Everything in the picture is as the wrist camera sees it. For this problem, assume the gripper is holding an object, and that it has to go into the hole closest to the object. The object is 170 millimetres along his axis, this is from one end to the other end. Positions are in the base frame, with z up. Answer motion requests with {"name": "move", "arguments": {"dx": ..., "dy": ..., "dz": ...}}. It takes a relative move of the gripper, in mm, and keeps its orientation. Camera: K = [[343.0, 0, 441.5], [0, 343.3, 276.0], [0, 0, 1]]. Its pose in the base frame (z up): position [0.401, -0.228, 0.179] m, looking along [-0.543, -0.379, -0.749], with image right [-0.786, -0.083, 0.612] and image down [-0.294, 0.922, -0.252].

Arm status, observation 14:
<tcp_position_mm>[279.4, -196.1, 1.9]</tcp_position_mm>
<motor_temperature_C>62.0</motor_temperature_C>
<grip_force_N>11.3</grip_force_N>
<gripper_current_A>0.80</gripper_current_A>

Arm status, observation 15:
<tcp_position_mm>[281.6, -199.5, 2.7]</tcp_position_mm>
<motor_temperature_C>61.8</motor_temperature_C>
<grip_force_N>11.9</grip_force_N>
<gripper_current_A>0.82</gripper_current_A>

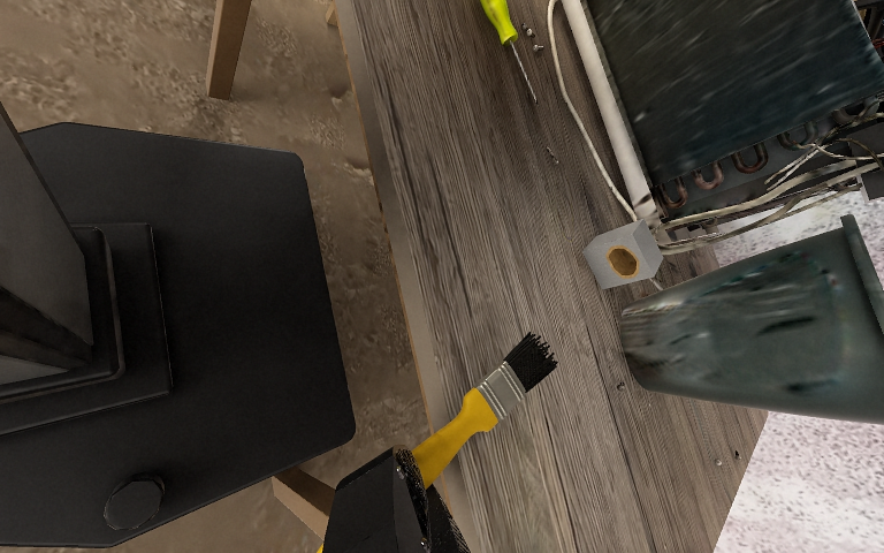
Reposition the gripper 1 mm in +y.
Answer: {"name": "move", "arguments": {"dx": 0.0, "dy": 1.0, "dz": 0.0}}
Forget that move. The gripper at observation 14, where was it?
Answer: [279.4, -196.1, 1.9]
